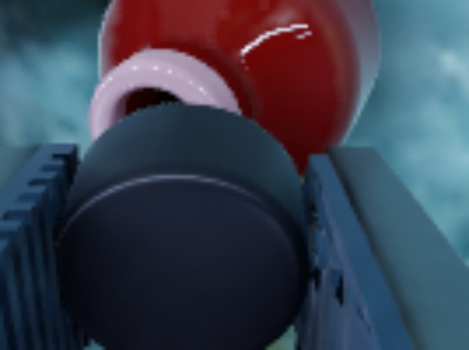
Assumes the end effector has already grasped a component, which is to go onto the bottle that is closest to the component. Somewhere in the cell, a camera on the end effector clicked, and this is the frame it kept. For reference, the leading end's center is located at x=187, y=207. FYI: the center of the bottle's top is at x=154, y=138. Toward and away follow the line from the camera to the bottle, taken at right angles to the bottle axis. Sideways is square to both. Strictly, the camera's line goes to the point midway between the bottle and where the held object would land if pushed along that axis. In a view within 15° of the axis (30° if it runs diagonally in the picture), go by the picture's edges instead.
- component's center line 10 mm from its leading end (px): x=181, y=261
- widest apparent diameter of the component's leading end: 231 px
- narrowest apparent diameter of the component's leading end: 194 px
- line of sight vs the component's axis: 33 deg
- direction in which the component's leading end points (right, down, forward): [0.01, -0.66, 0.75]

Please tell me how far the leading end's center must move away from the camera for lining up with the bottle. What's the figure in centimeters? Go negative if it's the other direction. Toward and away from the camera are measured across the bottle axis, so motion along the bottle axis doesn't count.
0.77

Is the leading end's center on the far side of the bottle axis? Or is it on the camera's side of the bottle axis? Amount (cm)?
camera's side, 0.77 cm

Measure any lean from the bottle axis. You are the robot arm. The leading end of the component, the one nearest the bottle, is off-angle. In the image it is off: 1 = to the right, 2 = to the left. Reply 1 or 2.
2

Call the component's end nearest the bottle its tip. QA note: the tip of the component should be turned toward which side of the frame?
Right

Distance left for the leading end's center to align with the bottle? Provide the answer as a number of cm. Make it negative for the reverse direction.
0.87

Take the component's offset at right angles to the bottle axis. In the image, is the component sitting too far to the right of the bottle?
Yes
